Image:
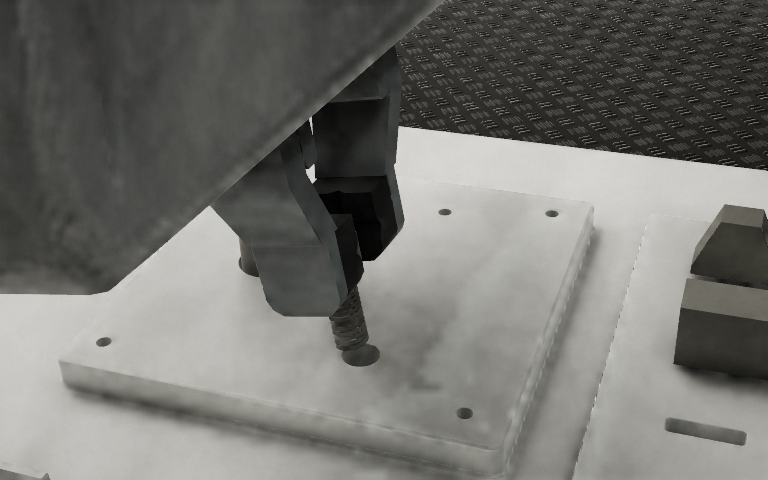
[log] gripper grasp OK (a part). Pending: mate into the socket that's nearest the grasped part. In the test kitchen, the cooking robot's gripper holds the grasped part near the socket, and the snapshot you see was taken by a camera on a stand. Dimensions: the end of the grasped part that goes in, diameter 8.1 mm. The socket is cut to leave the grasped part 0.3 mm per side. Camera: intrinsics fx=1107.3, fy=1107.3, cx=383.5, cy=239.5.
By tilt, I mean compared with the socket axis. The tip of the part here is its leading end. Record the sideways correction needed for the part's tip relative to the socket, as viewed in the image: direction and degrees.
Left, 8°

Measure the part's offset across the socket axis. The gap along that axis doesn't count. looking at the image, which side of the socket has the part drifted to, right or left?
left

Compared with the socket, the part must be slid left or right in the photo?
Right

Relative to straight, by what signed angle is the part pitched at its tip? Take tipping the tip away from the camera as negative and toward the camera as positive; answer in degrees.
+7°

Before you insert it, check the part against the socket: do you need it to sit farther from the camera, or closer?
Closer
